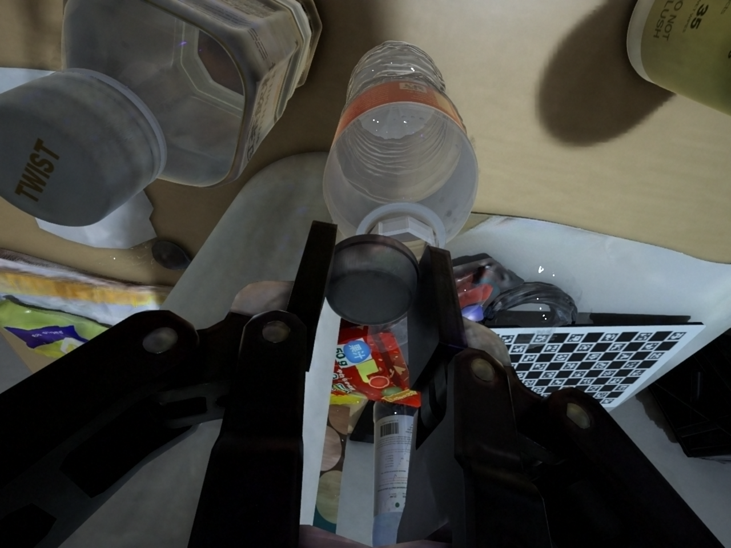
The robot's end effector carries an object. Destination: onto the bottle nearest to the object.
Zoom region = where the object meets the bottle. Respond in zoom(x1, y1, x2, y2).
zoom(270, 160, 480, 370)
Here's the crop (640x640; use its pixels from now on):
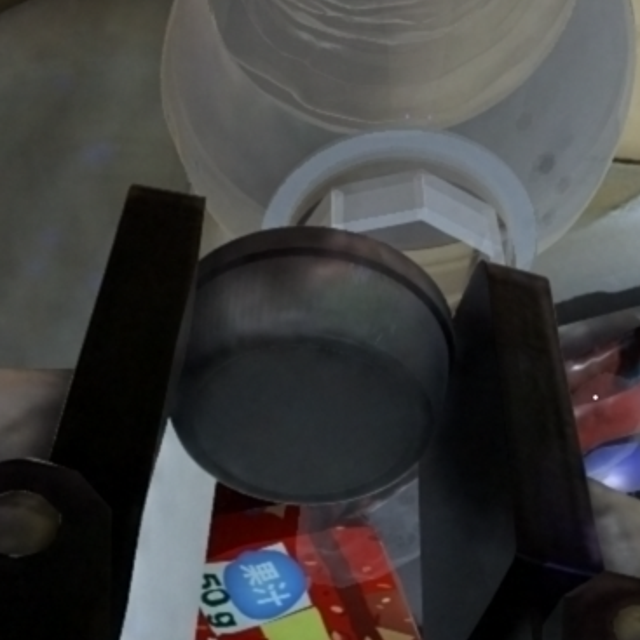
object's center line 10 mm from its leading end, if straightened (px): x=305, y=410

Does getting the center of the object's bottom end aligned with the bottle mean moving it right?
yes

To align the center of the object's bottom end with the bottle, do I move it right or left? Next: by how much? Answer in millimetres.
9.4 mm right
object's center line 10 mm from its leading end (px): x=303, y=414
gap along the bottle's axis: 6.5 mm
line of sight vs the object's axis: 45 degrees
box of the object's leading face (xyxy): [165, 226, 454, 436]
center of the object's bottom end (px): x=309, y=341
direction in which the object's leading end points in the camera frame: [0.07, -0.70, 0.71]
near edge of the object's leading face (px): x=304, y=225

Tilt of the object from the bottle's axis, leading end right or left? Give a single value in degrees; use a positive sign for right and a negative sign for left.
1

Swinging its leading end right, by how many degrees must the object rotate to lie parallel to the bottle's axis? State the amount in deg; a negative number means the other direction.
-1
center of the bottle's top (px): x=399, y=303
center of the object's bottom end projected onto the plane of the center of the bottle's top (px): x=311, y=301

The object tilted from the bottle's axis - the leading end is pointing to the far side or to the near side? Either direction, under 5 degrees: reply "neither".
neither
